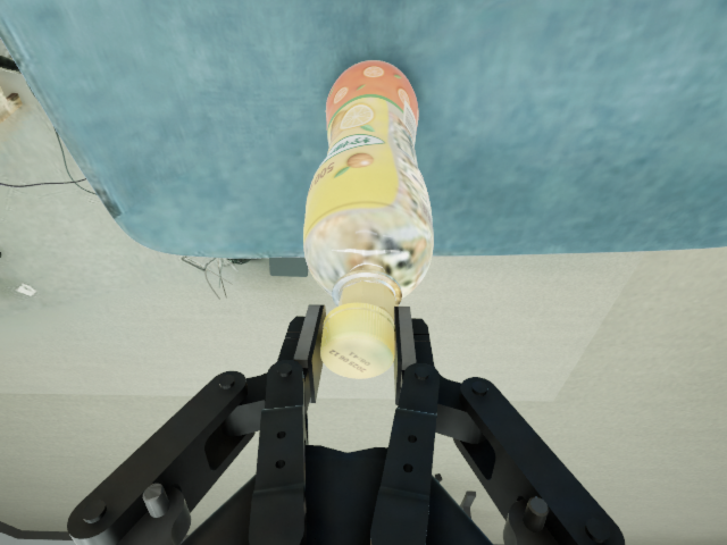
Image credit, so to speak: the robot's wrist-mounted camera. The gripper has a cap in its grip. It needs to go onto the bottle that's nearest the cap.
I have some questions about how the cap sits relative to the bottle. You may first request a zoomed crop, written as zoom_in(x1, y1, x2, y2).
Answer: zoom_in(310, 270, 430, 390)
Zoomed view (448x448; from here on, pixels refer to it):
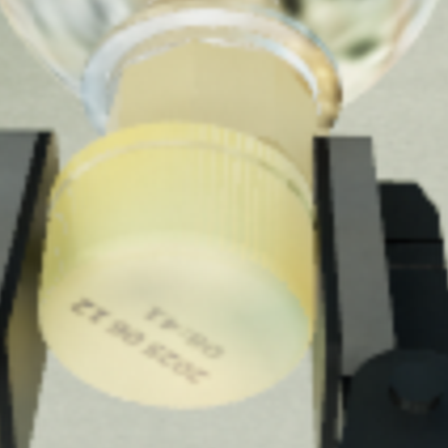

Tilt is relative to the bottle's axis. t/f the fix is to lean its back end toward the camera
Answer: false

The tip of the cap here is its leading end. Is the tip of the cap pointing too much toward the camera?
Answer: No

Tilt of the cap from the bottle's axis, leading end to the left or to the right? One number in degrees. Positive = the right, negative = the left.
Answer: 1

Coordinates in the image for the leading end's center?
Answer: (182, 213)

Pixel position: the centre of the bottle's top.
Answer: (208, 195)

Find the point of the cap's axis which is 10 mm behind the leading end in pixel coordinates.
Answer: (178, 283)

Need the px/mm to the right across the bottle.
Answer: 8.6

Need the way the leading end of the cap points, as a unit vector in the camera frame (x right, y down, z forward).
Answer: [0.04, -0.67, 0.74]

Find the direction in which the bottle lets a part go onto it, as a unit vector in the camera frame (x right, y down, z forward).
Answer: [0.03, -0.72, 0.69]

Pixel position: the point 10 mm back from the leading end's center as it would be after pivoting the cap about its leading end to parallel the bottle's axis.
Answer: (179, 287)

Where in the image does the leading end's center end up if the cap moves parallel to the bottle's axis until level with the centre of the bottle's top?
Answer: (183, 195)

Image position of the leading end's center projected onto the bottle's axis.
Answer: (207, 212)
